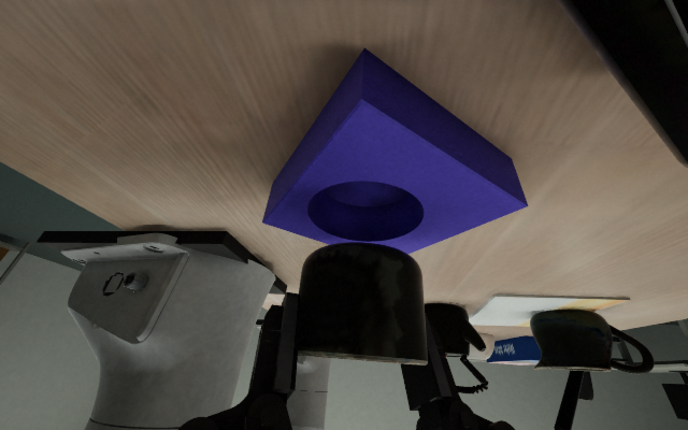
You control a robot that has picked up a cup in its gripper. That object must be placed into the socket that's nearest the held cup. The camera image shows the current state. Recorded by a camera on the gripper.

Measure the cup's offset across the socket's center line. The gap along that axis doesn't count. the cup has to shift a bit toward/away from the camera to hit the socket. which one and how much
toward, 4.3 mm
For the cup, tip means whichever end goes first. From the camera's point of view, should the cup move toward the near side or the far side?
Toward the near side.
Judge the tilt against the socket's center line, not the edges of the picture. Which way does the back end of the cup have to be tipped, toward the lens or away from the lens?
Toward the lens
